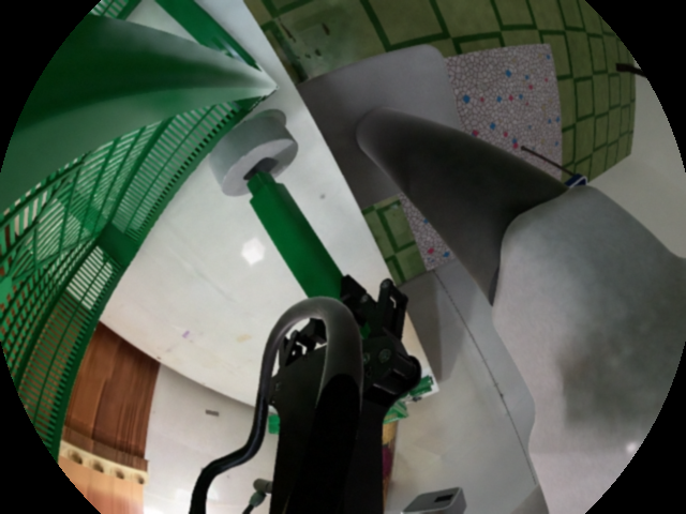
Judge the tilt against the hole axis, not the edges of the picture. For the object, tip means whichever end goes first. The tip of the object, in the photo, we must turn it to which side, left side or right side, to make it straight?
left
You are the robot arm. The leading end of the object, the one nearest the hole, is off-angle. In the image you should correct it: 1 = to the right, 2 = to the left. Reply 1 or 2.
2
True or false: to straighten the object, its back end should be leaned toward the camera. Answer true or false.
false
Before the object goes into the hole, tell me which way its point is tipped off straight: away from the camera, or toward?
Away
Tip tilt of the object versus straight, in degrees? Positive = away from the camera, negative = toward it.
+5.0°
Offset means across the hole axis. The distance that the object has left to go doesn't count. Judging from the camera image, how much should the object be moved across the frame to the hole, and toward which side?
5.4 mm toward the right
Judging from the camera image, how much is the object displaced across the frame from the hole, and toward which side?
5.4 mm toward the left
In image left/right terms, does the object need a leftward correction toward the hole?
No
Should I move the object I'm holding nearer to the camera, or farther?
I should move it nearer.
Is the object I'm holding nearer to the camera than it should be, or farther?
It's farther than it should be.
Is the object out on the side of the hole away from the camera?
Yes
